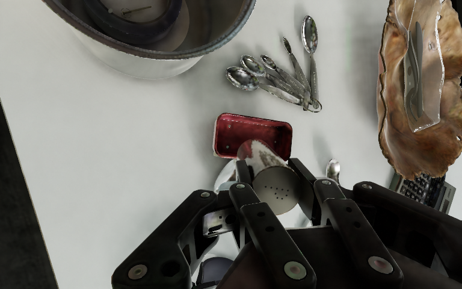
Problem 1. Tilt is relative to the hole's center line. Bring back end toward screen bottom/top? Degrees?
Toward screen top, 13°
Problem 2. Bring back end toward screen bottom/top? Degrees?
Toward screen top, 13°
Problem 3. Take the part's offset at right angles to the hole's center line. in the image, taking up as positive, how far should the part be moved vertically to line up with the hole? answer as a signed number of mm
+17.3 mm
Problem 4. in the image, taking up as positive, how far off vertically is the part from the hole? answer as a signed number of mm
-17.3 mm
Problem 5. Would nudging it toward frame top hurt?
No
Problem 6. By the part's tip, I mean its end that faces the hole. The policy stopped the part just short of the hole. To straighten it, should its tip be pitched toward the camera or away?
Its tip should be pitched toward the camera.
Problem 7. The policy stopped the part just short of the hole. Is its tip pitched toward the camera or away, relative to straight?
Its tip is pitched away from the camera.
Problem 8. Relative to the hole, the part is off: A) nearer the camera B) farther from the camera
A
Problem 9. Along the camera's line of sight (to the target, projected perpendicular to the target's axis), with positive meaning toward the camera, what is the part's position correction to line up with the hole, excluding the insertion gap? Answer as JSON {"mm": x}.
{"mm": -23.3}
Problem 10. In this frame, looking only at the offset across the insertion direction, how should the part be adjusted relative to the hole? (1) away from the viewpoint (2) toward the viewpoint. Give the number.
1
